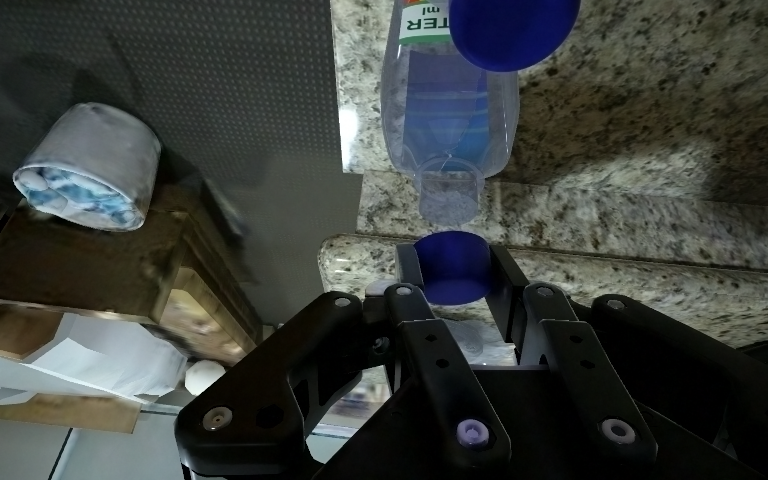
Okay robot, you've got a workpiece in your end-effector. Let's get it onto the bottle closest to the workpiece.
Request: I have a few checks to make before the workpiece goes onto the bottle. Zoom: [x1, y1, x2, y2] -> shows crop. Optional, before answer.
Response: [390, 150, 580, 340]
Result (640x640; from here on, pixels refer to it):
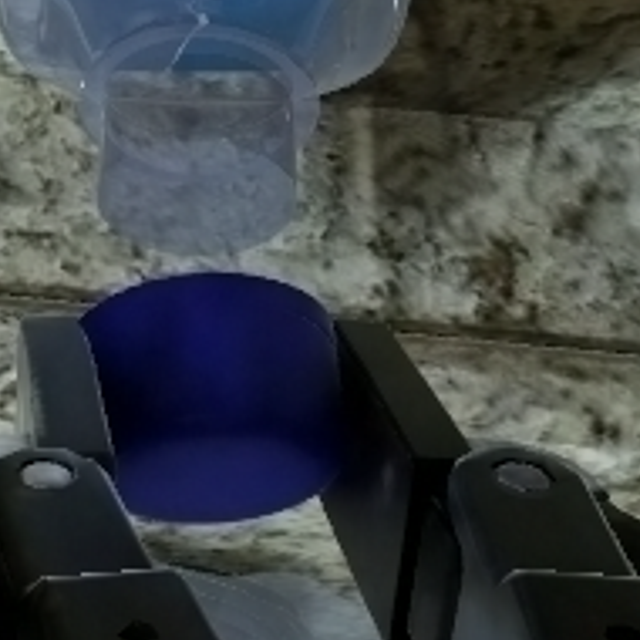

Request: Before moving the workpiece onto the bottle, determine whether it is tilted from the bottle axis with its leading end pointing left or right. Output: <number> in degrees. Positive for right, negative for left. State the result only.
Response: -5.2

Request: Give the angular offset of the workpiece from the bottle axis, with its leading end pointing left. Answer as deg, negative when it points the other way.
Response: 5.2

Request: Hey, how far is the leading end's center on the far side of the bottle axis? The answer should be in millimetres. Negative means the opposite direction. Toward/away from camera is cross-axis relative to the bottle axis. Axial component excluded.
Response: -2.5

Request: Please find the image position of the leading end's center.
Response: (199, 339)

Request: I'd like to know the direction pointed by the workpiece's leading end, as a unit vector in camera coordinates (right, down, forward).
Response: [0.00, -0.85, 0.52]

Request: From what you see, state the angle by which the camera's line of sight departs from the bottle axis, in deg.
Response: 55.6 degrees

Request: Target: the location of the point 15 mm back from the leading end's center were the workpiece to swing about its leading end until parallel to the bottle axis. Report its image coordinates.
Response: (197, 455)

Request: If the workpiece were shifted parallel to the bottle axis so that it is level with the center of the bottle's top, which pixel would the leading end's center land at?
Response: (201, 191)

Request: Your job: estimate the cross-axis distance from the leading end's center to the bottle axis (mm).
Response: 2.6 mm
